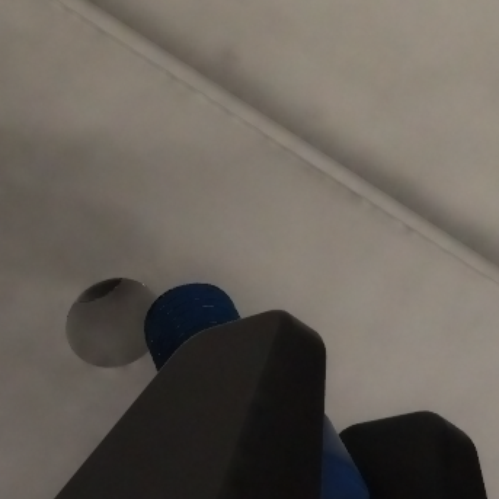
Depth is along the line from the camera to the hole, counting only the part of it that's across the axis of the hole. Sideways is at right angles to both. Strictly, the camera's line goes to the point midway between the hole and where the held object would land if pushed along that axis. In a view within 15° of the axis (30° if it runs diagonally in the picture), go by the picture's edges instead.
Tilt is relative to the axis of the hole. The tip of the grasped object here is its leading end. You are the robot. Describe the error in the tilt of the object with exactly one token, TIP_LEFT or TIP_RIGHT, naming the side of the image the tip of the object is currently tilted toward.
TIP_RIGHT
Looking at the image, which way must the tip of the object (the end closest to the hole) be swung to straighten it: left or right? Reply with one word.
left
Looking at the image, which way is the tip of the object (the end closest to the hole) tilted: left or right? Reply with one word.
right
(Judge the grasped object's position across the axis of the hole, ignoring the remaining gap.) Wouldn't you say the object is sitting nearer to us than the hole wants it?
Yes
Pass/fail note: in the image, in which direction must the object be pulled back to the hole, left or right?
Left
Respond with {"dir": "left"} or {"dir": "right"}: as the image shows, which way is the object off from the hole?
{"dir": "right"}
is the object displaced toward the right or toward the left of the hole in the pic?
toward the right
